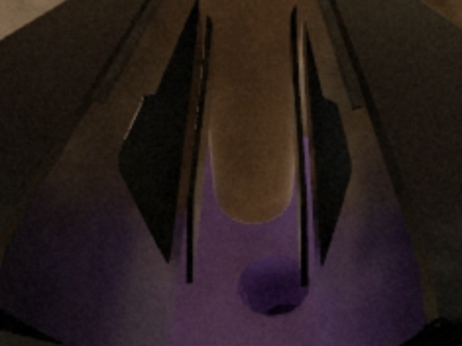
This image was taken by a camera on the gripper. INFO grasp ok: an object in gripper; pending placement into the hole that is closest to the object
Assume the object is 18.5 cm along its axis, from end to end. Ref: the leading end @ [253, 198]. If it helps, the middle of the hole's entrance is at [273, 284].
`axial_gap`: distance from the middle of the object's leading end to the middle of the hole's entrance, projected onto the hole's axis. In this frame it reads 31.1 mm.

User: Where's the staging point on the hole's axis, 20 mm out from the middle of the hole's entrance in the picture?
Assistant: [265, 253]
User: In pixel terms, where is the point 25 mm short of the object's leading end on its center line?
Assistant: [253, 131]
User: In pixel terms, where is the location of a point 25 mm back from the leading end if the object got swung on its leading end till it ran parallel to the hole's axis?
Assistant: [237, 136]
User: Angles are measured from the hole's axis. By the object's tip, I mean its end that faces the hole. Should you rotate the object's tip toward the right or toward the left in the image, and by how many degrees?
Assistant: Toward the right, 8°
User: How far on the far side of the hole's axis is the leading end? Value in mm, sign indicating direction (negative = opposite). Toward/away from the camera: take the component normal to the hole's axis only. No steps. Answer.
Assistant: +11
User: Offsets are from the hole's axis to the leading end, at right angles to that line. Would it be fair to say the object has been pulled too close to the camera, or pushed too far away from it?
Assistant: pushed
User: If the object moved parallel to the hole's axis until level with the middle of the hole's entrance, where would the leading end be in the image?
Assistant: [267, 253]
